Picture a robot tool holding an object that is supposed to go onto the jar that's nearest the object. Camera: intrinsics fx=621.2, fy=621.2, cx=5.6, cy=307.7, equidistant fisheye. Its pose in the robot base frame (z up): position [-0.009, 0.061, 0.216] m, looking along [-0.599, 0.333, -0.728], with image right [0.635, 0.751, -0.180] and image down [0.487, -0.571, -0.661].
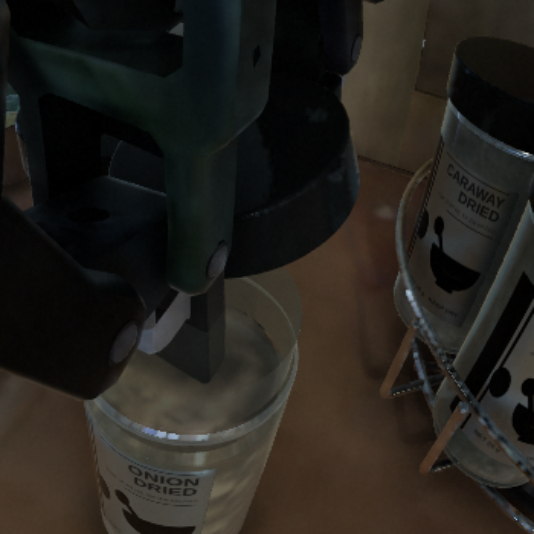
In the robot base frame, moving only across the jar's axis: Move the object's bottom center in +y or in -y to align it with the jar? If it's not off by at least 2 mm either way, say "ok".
-y

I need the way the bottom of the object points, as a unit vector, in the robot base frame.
[0.25, 0.19, -0.95]

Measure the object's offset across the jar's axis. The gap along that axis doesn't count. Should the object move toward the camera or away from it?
toward

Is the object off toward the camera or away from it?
away

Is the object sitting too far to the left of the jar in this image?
No

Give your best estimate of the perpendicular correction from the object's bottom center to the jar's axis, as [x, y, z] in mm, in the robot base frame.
[4.5, -21.1, 0.0]

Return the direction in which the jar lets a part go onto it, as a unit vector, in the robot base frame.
[0.00, 0.00, -1.00]

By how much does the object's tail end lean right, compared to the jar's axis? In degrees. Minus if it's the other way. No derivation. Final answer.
-18

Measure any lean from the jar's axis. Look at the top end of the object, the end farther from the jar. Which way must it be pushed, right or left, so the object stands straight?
Right
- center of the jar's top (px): x=191, y=299
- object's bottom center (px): x=242, y=191
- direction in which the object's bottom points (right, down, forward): [0.47, 0.64, 0.60]
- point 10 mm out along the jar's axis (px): x=193, y=258
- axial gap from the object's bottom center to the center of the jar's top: 9 mm
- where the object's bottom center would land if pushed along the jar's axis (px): x=238, y=227
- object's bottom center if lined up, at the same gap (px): x=193, y=263
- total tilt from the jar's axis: 18°
